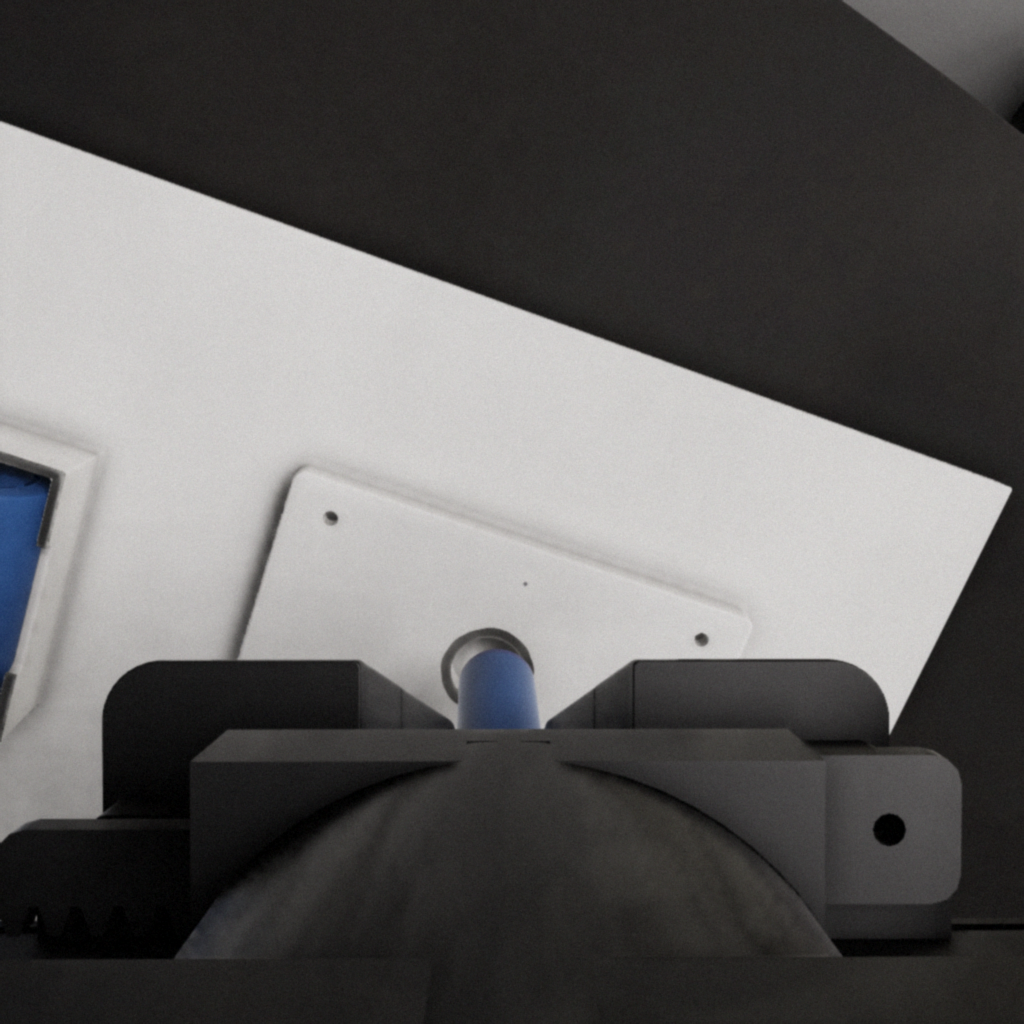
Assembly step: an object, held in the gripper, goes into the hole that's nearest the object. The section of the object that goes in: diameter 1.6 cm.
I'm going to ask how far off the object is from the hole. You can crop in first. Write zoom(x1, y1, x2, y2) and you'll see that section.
zoom(370, 500, 650, 780)
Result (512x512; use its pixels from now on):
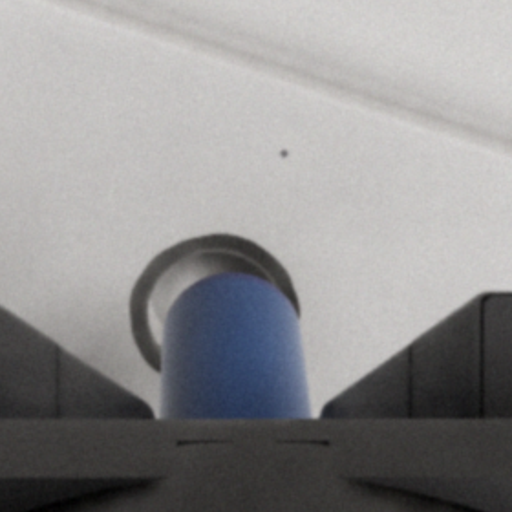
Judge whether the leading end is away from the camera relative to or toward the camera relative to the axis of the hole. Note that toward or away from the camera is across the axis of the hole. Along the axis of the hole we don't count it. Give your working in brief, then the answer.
Leading end at (231,335), hole at (214,313)
Gap along the axis ≈ 22.1 mm
Pushed straight in, it lands at (229,260)
Its miss has a component of 53.2 px toward the camera
Scale that way ≈ 7.22 px/mm
Offset = 53.2 / 7.22 = 7.4 mm
Answer: toward
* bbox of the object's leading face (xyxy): [162, 271, 300, 398]
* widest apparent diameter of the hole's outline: 132 px
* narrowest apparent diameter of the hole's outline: 122 px
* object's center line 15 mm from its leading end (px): (233,393)
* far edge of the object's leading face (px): (232,398)
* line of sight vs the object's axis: 24°
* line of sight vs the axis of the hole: 25°
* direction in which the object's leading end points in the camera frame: [-0.03, -0.24, 0.97]
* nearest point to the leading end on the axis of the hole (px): (214,393)
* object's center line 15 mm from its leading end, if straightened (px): (233,396)
